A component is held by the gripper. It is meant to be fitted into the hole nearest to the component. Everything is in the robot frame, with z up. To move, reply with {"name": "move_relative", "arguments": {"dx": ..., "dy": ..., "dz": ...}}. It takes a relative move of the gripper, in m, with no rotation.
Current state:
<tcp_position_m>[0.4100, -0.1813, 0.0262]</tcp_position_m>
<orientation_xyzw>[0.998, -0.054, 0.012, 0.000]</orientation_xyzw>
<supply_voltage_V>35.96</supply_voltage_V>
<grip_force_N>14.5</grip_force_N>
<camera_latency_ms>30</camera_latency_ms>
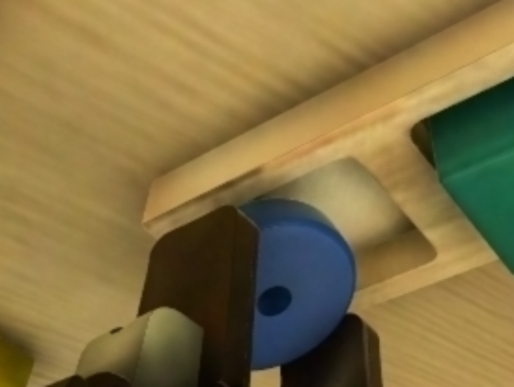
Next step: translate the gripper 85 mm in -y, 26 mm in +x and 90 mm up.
{"name": "move_relative", "arguments": {"dx": 0.0260, "dy": -0.0850, "dz": 0.0900}}
